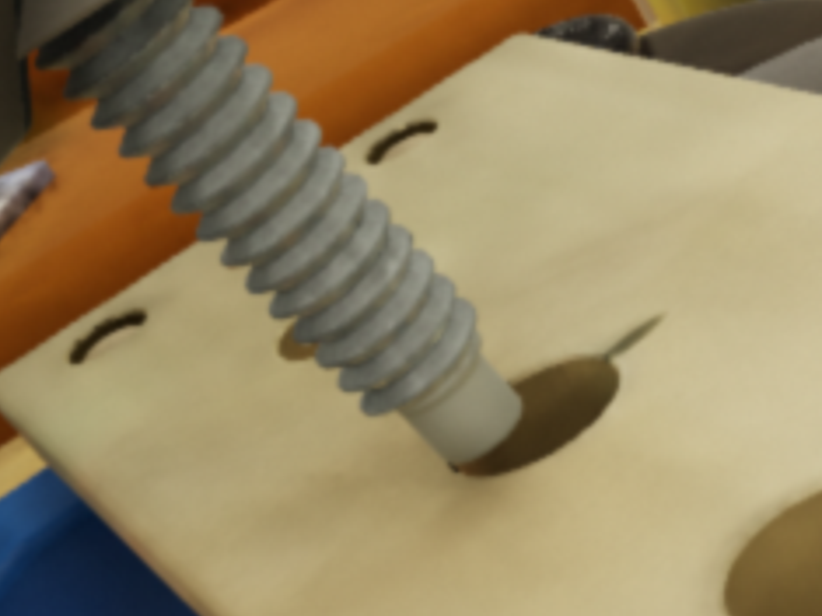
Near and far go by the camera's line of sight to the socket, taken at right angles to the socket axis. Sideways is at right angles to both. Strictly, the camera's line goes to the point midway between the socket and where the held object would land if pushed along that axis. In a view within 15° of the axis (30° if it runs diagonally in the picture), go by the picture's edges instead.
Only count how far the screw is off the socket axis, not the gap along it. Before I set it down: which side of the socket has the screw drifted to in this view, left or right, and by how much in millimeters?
Left, 4 millimeters
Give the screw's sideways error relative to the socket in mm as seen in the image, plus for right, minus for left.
-4 mm
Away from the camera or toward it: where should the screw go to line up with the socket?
Away from it
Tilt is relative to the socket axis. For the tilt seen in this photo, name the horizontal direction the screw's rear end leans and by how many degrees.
Left, 6.9°
